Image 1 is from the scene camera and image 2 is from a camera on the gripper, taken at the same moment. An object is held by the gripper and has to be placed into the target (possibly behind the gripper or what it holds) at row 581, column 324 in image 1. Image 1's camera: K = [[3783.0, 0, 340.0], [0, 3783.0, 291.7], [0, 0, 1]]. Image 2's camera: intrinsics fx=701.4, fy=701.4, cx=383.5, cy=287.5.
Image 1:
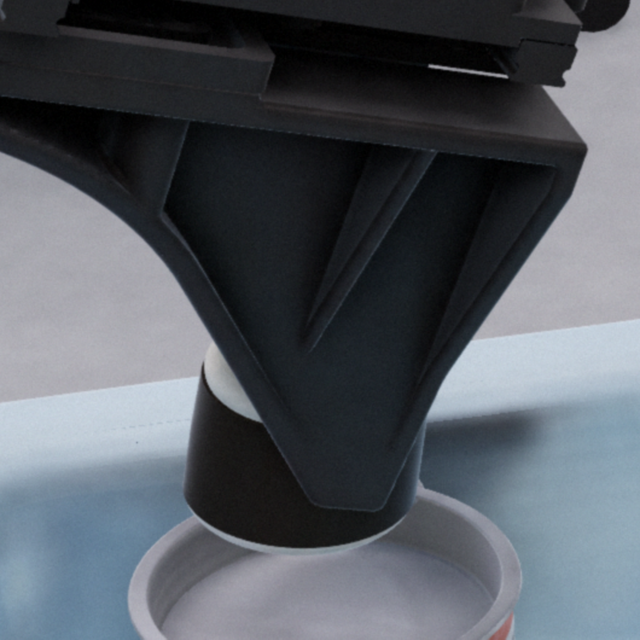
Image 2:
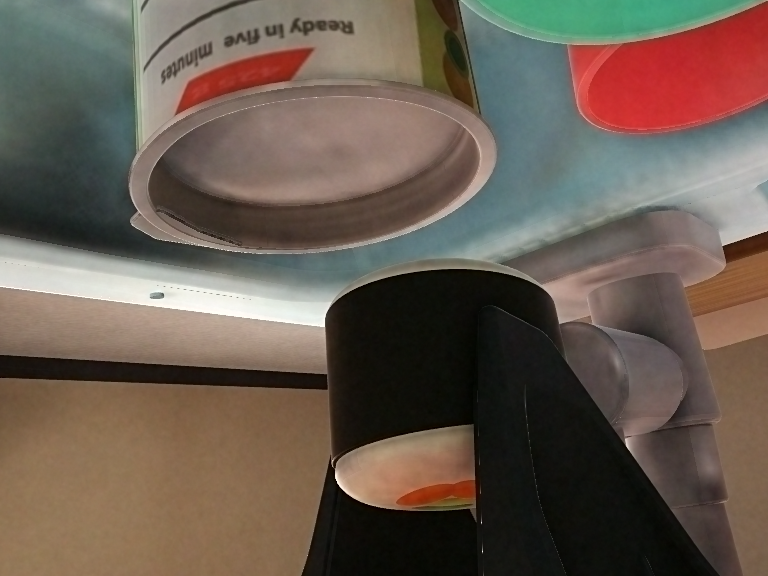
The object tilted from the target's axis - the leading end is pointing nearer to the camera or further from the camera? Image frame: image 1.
further
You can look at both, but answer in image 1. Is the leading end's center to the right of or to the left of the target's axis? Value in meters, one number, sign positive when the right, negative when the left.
-0.0037
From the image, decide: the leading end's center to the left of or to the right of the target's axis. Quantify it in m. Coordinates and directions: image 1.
left, 0.0037 m
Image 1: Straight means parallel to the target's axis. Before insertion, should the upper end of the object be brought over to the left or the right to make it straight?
left
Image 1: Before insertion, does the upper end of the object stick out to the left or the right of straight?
right
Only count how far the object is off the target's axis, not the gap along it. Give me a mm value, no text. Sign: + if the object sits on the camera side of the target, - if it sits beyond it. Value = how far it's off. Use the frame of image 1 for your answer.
19.5
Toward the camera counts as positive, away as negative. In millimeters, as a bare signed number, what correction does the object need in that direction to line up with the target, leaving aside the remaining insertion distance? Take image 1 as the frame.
-19.5
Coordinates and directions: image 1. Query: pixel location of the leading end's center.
(295, 512)
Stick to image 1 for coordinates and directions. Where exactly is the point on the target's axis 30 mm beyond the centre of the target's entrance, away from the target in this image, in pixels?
(311, 428)
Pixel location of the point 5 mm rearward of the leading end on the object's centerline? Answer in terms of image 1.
(299, 487)
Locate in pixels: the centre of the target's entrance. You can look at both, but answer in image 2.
(318, 188)
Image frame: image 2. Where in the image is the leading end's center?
(439, 293)
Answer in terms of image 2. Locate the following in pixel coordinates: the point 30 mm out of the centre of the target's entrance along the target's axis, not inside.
(337, 344)
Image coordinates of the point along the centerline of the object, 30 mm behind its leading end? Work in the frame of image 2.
(464, 477)
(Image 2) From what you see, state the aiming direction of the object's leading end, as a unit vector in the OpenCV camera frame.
[-0.09, -0.88, 0.46]
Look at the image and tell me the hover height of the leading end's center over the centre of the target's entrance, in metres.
0.0257 m
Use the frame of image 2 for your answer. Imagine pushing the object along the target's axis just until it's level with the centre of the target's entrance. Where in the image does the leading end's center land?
(415, 154)
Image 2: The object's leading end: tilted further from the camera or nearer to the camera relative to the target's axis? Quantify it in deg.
further, 11°
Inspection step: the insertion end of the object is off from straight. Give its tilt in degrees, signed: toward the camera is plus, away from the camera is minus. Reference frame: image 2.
-11°
